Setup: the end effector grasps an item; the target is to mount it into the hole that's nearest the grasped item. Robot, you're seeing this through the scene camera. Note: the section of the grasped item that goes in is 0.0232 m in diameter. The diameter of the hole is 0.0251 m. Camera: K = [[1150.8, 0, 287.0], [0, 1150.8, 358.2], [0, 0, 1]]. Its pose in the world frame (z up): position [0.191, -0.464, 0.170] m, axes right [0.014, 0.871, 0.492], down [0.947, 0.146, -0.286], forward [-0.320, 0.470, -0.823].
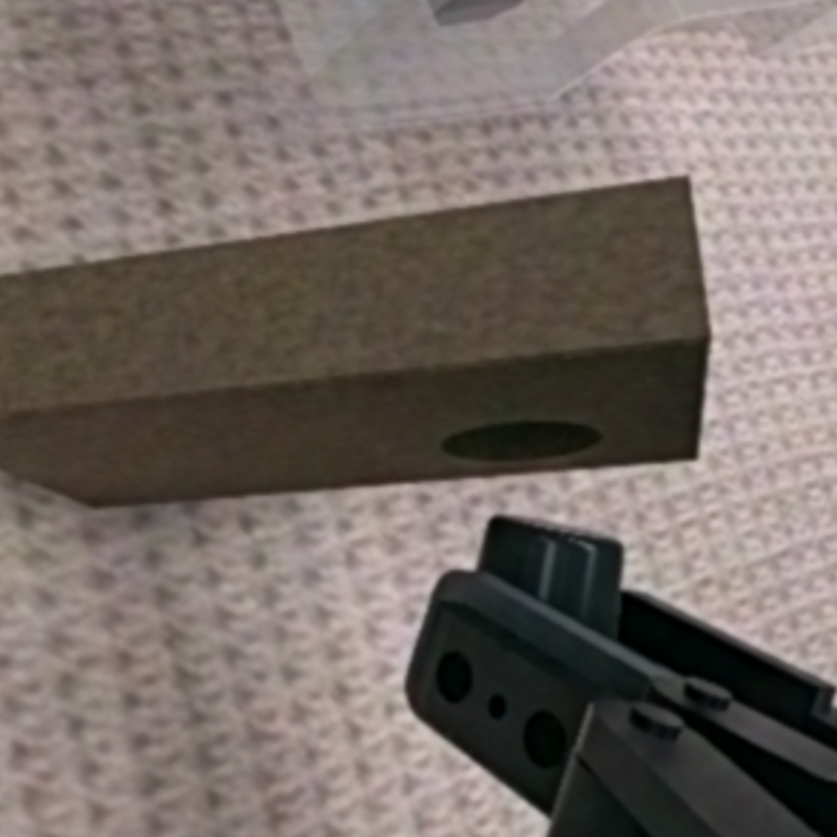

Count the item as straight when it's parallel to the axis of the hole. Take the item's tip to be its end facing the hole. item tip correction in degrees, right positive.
-15
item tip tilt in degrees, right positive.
15
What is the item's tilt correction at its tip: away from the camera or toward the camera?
The tip needs 14° away from the camera.
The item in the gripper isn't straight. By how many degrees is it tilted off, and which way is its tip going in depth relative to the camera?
14°, tip toward the camera
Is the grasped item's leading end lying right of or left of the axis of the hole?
right
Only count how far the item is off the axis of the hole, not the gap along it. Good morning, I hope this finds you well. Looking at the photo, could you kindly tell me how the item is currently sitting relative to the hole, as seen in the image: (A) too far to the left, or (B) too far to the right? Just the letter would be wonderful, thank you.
B
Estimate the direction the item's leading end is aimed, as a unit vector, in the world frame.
[-0.94, 0.03, 0.35]
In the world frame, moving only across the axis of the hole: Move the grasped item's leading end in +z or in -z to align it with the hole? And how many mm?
-z, 6 mm
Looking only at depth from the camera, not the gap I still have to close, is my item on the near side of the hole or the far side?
It's on the near side.
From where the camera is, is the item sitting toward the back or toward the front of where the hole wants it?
front
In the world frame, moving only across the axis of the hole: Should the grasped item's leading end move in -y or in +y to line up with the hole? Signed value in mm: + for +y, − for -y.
-1
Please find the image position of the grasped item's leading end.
[556, 526]
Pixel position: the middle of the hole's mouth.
[520, 442]
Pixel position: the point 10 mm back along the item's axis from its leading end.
[544, 592]
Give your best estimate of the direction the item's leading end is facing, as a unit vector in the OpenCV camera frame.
[0.19, -0.98, 0.03]
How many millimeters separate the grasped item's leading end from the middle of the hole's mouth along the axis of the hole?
14 mm
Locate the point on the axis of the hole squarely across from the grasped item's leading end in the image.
[527, 532]
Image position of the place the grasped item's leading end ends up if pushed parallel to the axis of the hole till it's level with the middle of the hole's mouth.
[548, 434]
